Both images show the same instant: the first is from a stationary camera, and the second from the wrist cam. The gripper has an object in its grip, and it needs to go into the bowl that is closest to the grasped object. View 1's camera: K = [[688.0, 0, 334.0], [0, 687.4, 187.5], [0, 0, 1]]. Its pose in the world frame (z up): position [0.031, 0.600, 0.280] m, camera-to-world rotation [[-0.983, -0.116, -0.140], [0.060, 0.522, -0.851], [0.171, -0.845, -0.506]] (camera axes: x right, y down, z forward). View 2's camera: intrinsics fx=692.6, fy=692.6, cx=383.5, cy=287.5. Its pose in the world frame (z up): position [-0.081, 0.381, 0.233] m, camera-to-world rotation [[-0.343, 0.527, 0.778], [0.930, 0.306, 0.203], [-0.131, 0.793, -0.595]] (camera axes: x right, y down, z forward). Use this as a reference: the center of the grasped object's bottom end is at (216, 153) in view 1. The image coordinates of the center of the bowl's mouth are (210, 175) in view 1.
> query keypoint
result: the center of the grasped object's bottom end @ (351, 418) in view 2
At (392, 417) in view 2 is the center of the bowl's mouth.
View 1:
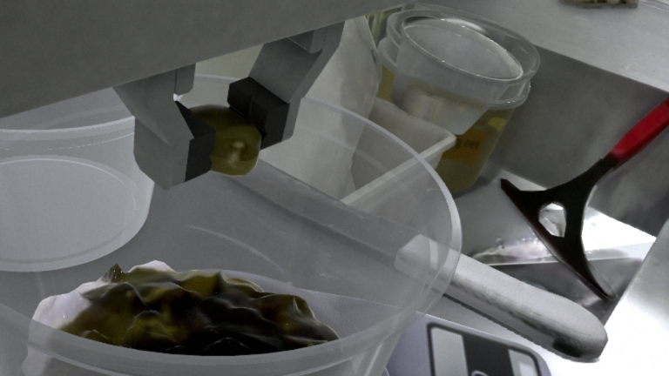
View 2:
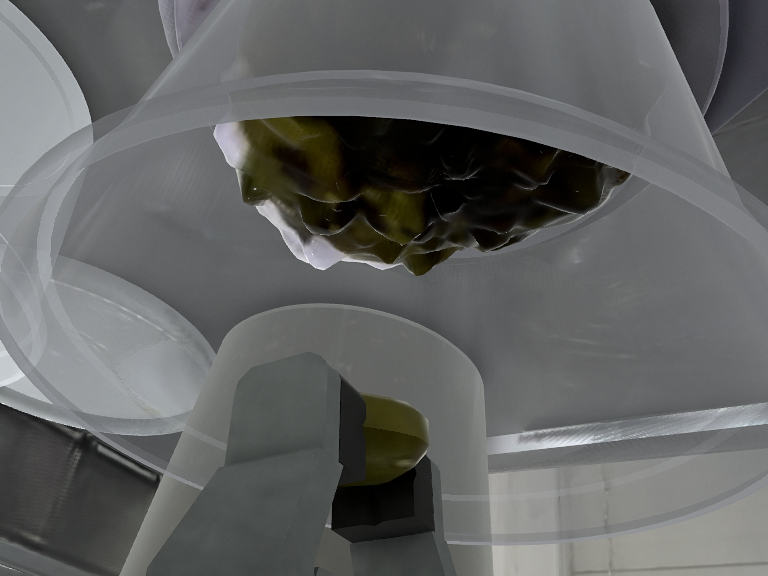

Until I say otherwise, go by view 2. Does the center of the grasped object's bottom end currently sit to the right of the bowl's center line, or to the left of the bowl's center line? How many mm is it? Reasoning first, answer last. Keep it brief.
Leading end at (351, 418), bowl at (392, 417)
Gap along the axis ≈ 3.2 mm
Pushed straight in, it lands at (354, 403)
Its miss has a component of 39.3 px to the left
Scale that way ≈ 5.07 px/mm
Offset = 39.3 / 5.07 = 7.8 mm
=> 7.8 mm left

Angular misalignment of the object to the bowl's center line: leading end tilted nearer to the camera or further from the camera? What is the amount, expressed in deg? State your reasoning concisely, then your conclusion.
If it were straight, the object would be seen about 64° from end-on
It's seen about 65° from end-on
Its tail end leans 65 - 64 = 1° further from the camera, so its leading end points nearer to the camera
=> 1 degree nearer

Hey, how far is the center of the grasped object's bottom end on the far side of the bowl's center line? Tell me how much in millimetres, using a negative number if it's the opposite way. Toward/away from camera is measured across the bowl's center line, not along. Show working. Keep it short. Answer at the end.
View 2: leading end at (351, 418), bowl at (392, 417)
View 1: leading end at (216, 153), bowl at (210, 175)
Let g be the gap along the axis, d the offset away from view 2's camera, and s the offset to the right in view 2
s ≈ -7.7 mm
In view 2 it looks 1.4 mm out along the axis: 0.9 g + 0.44 d + 0.01 s = 1.4
In view 1 it looks 1.4 mm across the axis (right is positive): -0.97 d + 0.22 s = 1.4
Solving: g = 3.2 mm, d = -3.2 mm
=> -3.2

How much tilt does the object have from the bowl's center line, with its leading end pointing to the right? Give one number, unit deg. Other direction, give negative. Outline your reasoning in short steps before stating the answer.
Leading end at (351, 418)
10 mm back along its center line: (350, 468)
If it were straight, that would be at (343, 467)
The difference has a component of 7.1 px to the right
At about 5.43 px/mm, that's 7.1 / 5.43 = 1.3 mm
Its tail end leans asin(1.3 / 10) = 7° that way, so its leading end points to the left
=> -7
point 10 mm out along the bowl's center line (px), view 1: (213, 146)
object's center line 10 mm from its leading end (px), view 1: (220, 126)
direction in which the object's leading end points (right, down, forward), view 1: [-0.21, 0.77, 0.61]
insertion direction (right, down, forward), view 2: [0.13, -0.79, 0.59]
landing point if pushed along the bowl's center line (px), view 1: (216, 162)
